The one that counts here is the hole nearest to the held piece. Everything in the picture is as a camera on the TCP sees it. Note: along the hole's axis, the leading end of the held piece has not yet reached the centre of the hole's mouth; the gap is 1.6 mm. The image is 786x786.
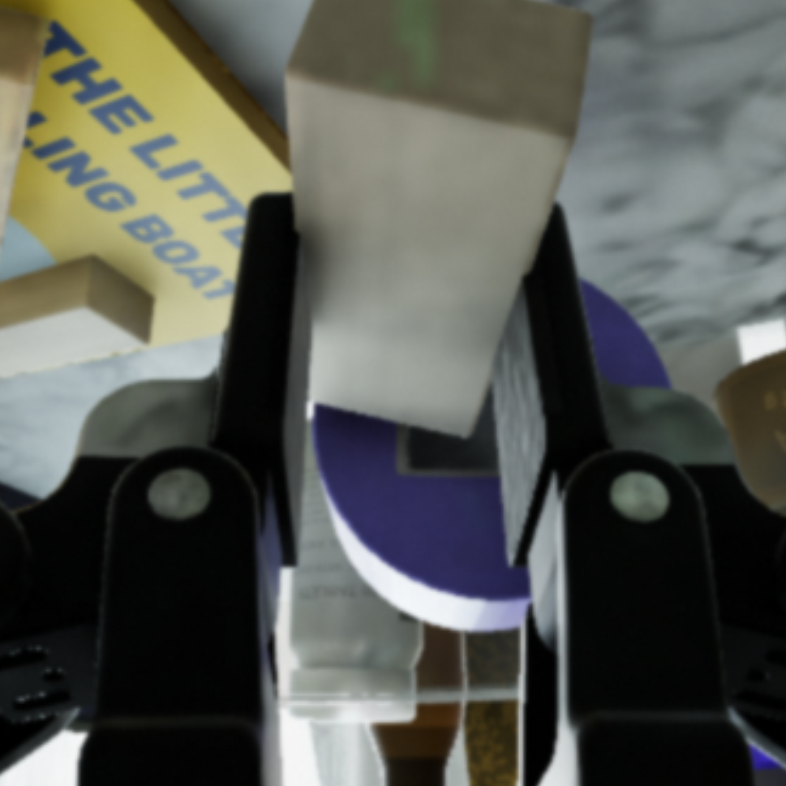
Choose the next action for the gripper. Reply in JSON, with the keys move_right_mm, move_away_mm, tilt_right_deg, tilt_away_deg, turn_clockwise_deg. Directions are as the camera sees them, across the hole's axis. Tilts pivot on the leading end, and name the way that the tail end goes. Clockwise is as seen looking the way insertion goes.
{"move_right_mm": 15.5, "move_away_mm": -3.8, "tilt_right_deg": -3, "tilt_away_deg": -1, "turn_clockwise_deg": -12}

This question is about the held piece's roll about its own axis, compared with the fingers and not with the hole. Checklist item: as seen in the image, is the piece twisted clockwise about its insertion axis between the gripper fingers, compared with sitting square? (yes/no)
Yes

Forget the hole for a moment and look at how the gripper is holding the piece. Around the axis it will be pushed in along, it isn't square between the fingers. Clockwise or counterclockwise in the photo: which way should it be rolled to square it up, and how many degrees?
counterclockwise, 12.6 degrees

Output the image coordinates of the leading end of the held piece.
[399, 377]

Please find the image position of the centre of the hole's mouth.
[498, 415]

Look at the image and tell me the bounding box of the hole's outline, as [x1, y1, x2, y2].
[406, 362, 590, 470]

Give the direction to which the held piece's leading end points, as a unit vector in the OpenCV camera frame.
[-0.05, 0.50, 0.87]

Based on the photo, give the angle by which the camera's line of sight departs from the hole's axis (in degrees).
20.6°

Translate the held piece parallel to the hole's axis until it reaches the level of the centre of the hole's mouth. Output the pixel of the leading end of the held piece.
[399, 381]
